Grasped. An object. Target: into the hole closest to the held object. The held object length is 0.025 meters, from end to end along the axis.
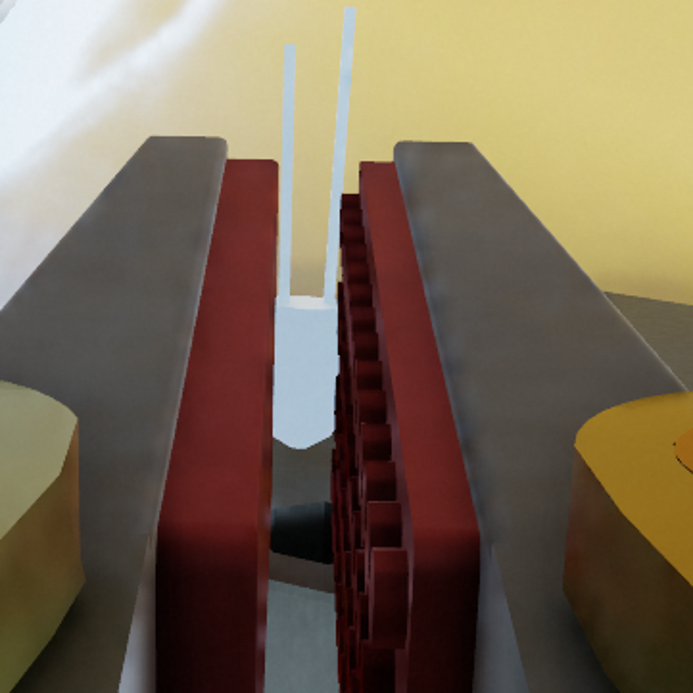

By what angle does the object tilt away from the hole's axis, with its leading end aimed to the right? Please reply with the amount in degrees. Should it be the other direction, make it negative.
0
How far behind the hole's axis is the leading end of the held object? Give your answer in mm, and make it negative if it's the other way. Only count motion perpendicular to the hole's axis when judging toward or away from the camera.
-6.4
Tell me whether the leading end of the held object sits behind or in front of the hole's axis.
In front
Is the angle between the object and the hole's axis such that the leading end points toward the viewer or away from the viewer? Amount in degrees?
11° toward
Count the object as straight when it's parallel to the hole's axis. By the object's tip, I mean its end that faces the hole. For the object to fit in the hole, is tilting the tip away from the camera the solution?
Yes
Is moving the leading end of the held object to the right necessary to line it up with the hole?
Yes
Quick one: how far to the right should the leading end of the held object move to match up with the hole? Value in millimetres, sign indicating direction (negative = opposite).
2.0
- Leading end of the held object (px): x=298, y=446
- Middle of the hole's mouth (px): x=325, y=531
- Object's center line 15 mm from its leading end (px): x=312, y=189
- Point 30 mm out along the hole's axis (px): x=352, y=59
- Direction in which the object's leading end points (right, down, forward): [-0.05, 0.97, 0.22]
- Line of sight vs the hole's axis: 65°
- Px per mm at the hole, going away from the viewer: 6.7
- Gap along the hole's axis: 8.4 mm
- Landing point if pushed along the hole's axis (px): x=292, y=574
